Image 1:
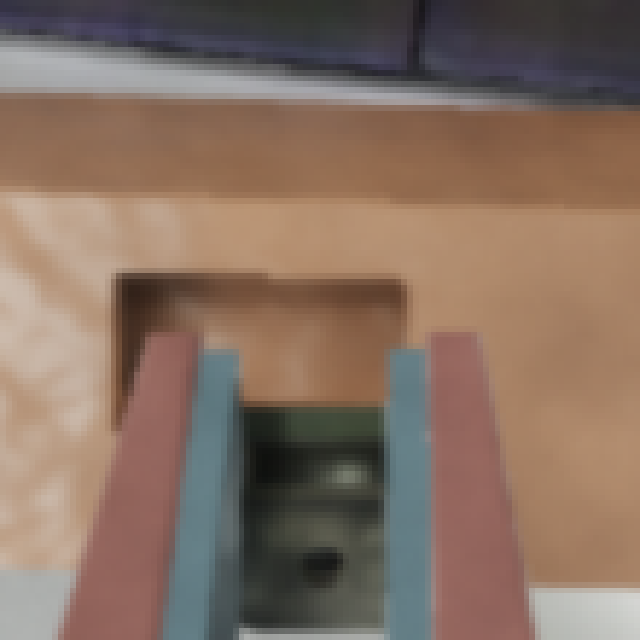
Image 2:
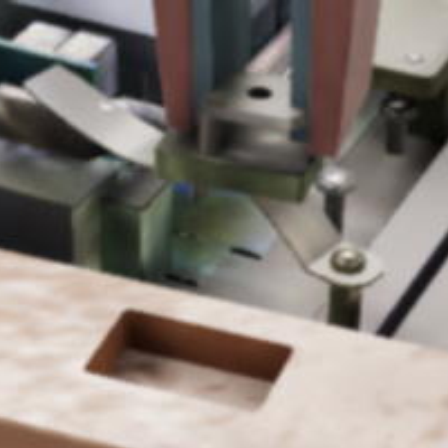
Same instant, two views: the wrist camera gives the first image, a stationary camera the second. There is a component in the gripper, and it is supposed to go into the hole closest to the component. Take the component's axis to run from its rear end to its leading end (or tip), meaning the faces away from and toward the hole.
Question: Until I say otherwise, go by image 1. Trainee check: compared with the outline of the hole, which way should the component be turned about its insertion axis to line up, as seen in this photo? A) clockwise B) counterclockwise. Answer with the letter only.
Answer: A

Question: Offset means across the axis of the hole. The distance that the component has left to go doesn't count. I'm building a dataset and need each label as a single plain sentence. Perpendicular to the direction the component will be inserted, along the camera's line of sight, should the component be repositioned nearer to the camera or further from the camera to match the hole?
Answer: It should be repositioned further from the camera.

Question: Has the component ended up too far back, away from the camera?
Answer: No

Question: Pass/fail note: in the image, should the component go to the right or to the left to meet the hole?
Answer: To the left

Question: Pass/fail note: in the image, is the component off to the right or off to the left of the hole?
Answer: Off to the right
